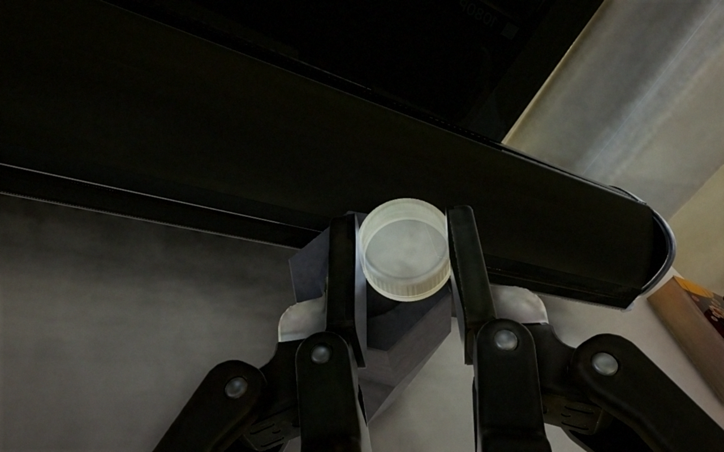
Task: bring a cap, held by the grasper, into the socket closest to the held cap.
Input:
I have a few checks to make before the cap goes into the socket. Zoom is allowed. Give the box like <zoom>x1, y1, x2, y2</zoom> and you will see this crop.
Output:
<zoom>250, 162, 540, 452</zoom>
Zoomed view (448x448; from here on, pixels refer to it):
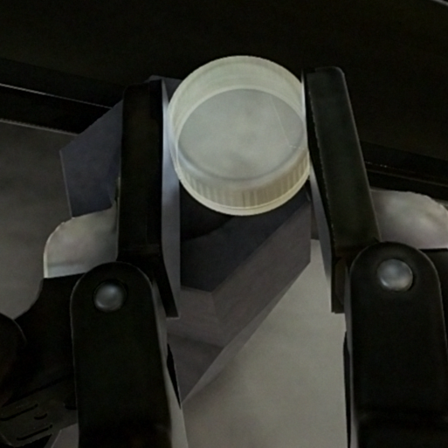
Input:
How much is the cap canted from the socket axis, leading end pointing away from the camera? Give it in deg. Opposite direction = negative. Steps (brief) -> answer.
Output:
If it were straight, the cap would be seen about 32° from end-on
It's seen about 23° from end-on
Its back end leans 32 - 23 = 9° towards the camera, so its leading end points away from the camera
Answer: 9
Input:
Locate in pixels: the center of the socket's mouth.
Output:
[179, 173]
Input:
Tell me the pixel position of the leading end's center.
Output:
[242, 147]
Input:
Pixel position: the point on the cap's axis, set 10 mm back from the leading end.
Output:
[239, 125]
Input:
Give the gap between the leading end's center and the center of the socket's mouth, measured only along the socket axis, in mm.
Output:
5.9 mm
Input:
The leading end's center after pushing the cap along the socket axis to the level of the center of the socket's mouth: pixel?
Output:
[244, 163]
